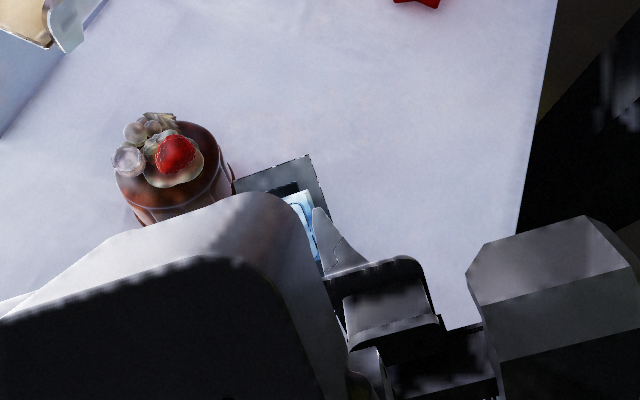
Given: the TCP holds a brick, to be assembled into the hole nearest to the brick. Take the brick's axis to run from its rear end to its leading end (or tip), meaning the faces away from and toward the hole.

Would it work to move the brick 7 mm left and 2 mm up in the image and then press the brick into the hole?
Not yet. Swing the brick's rear end 6° right and 9° up in the image, pivoting on its leading end. Then make that move, and slide it straight in.
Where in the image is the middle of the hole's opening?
(289, 219)
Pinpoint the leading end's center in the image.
(303, 225)
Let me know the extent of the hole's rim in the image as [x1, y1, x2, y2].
[260, 180, 319, 258]
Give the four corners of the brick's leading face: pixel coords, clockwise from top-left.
(276, 199), (308, 188), (330, 250), (299, 260)
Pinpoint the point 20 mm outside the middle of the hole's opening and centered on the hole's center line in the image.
(286, 222)
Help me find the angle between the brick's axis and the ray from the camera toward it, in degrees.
16
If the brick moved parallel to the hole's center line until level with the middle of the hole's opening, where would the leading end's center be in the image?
(304, 224)
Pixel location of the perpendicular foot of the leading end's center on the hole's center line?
(289, 220)
